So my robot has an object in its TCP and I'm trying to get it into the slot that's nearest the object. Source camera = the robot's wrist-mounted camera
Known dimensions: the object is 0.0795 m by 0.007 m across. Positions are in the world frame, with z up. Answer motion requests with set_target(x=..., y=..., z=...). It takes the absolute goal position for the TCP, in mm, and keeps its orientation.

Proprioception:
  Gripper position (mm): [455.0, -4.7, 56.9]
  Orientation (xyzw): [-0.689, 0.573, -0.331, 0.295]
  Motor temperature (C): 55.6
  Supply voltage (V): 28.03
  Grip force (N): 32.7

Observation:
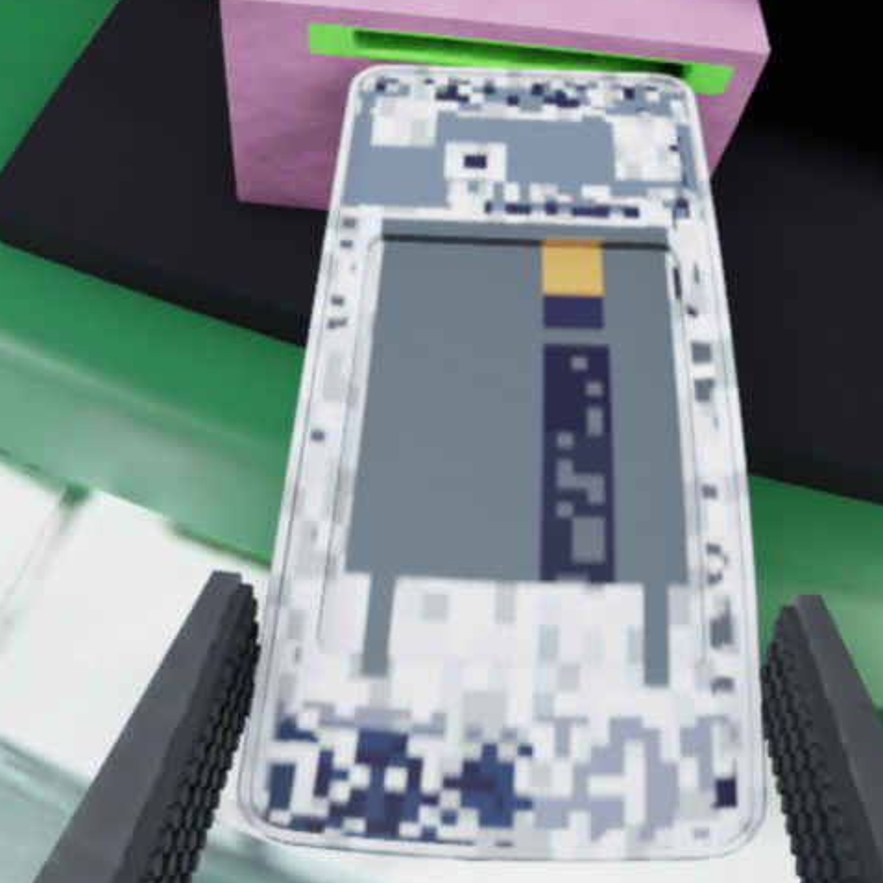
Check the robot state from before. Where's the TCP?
[455.0, -4.7, 56.9]
